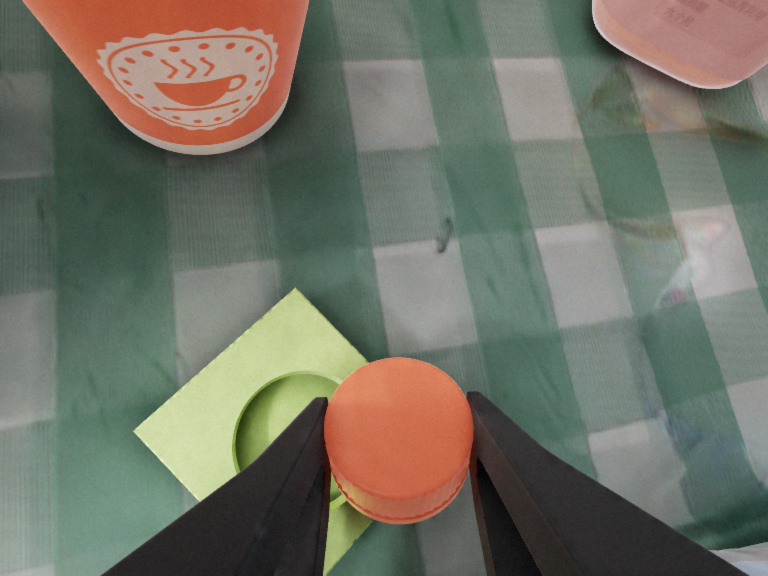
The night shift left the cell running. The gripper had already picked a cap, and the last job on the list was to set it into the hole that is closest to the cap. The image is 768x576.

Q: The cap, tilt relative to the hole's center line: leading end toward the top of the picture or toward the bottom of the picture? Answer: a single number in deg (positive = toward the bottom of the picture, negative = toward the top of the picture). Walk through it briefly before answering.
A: Leading end at [399, 449]
10 mm back along its center line: [398, 432]
If it were straight, that would be at [409, 452]
The difference has a component of 19.4 px toward the top of the picture
At about 4.75 px/mm, that's 19.4 / 4.75 = 4.1 mm
Its tail end leans asin(4.1 / 10) = 24° that way, so its leading end points toward the bottom of the picture
So: 24
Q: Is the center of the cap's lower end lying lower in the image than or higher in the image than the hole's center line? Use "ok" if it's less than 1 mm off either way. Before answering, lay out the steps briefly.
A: Leading end at [399, 449], hole at [305, 441]
Gap along the axis ≈ 8.8 mm
Pushed straight in, it lands at [391, 447]
Its miss has a component of 7.0 px toward the bottom of the picture
Scale that way ≈ 4.18 px/mm
Offset = 7.0 / 4.18 = 1.7 mm
So: Lower
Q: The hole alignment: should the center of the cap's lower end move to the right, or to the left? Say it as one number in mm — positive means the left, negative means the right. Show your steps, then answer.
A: Leading end at [399, 449], hole at [305, 441]
Gap along the axis ≈ 8.8 mm
Pushed straight in, it lands at [391, 447]
Its miss has a component of 85.9 px to the right
Scale that way ≈ 3.97 px/mm
Offset = 85.9 / 3.97 = 21.6 mm
So: 21.6
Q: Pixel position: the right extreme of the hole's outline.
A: [374, 440]
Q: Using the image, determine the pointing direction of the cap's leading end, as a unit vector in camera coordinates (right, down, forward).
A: [0.04, 0.63, 0.78]
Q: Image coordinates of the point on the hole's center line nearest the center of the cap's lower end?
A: [307, 442]
